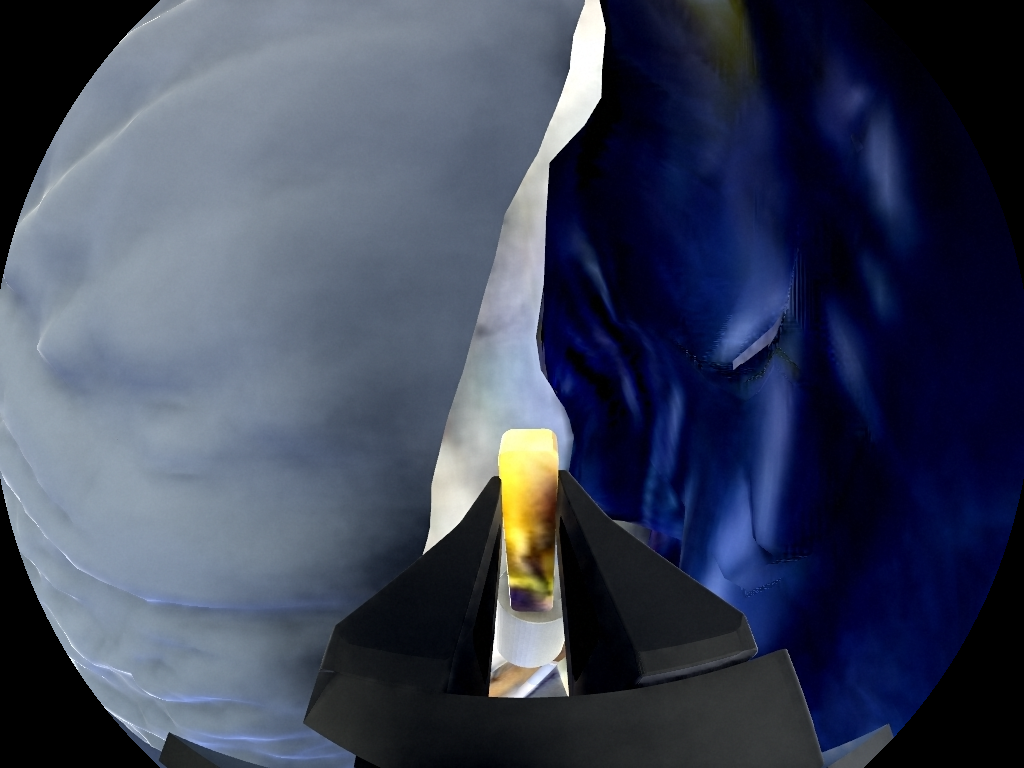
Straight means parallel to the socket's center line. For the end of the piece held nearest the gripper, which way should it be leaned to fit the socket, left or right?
right
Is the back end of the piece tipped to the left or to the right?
left
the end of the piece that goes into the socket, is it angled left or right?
right
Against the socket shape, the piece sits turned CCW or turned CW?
CW
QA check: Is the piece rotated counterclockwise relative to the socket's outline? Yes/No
No
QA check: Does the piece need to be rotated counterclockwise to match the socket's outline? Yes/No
Yes
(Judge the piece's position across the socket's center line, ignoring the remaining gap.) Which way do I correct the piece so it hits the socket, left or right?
right
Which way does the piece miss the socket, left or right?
left
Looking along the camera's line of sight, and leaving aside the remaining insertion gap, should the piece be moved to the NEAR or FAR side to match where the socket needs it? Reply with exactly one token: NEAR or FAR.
FAR
